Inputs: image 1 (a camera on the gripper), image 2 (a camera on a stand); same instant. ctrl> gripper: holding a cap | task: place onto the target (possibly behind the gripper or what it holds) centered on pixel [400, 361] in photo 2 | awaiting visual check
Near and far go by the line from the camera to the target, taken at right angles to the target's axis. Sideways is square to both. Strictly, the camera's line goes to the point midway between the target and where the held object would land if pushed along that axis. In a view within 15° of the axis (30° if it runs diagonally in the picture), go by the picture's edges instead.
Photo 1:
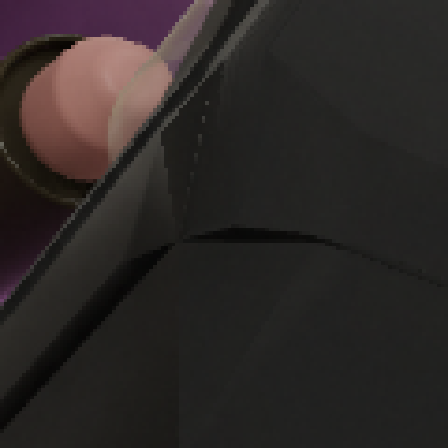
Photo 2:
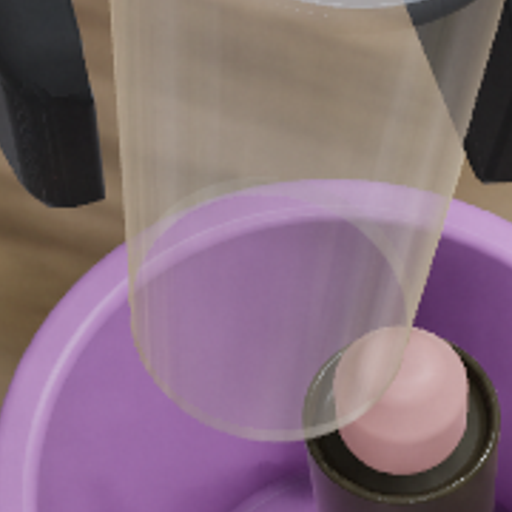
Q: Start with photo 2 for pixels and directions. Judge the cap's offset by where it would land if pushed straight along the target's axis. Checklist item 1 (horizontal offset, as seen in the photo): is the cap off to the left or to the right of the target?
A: Left
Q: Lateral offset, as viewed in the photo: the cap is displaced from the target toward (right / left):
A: Left
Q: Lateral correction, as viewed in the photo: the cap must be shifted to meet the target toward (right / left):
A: Right
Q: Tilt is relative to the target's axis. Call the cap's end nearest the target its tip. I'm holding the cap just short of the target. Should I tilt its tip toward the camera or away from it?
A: Toward the camera.
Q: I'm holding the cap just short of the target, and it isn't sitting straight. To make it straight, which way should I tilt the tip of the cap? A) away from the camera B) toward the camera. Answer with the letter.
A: B
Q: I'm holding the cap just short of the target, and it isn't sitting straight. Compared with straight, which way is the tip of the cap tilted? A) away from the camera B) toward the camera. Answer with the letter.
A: A
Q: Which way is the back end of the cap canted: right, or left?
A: It's canted right.
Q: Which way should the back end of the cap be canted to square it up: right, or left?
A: It should be canted left.
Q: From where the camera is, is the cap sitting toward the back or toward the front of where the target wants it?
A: back
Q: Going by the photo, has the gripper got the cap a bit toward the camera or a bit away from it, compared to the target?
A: A bit away from the camera, 3.4 mm.
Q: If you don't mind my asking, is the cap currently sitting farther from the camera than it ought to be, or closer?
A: farther
